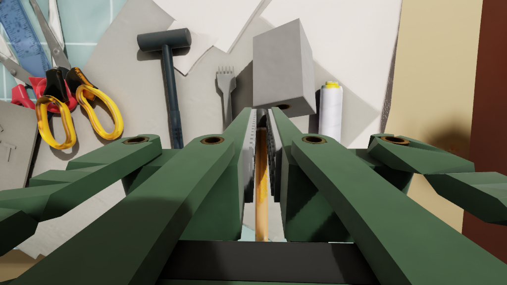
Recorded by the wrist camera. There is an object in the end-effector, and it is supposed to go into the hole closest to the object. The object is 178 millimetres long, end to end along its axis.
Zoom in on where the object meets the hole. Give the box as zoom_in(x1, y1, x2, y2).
zoom_in(200, 30, 320, 150)
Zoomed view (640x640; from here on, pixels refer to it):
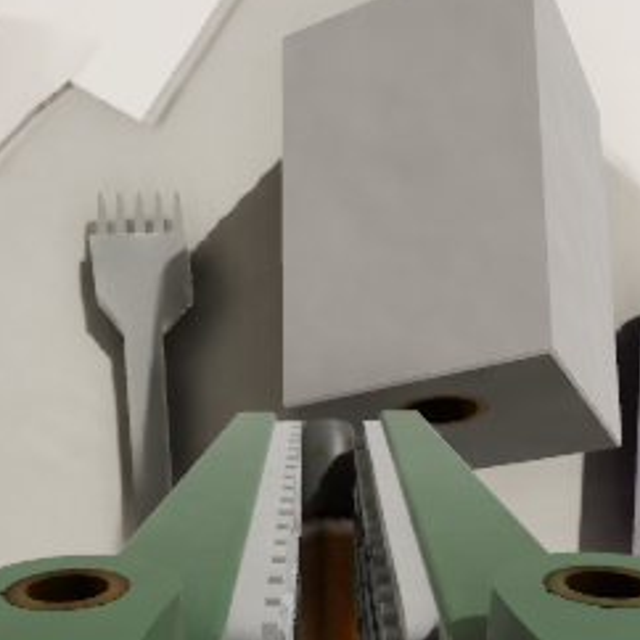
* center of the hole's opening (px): [440, 411]
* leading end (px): [327, 426]
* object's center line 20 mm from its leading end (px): [327, 577]
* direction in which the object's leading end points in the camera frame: [0.01, -0.98, 0.18]
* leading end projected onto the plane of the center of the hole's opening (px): [326, 374]
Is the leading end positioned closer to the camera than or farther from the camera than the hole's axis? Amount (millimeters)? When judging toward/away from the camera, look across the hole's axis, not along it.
closer, 15 mm
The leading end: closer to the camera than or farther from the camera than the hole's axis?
closer
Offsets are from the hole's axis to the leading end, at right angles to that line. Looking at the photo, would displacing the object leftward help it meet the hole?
No
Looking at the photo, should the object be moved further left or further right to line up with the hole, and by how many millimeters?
Further right, 15 mm
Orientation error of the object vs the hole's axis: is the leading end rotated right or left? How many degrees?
right, 1 degree
